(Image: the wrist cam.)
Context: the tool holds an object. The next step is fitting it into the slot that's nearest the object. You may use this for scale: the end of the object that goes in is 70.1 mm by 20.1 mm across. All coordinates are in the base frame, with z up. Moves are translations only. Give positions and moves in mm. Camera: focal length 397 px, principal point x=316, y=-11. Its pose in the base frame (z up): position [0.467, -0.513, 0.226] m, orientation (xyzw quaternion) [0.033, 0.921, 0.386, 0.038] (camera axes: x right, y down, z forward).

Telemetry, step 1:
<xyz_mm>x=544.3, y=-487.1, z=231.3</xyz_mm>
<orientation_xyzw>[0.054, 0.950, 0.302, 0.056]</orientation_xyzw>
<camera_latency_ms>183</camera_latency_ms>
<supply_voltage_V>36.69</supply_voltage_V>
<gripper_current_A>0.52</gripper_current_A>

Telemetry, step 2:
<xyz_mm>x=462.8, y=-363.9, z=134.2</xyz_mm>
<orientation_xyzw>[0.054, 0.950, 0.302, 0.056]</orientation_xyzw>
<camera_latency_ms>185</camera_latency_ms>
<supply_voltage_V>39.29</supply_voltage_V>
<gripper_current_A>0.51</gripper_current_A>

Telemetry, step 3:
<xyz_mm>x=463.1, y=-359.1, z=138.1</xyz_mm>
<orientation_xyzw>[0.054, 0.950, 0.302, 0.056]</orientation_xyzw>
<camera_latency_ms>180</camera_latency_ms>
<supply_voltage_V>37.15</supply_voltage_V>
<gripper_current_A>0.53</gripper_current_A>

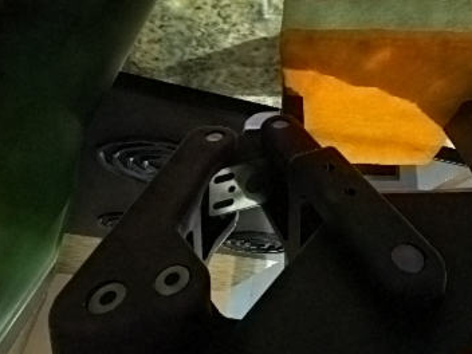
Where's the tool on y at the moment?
-359.1

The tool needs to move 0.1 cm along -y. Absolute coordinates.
x=463.1, y=-360.1, z=138.1

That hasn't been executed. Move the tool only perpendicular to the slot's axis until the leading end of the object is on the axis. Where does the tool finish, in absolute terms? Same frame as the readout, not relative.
x=468.7, y=-352.0, z=153.5
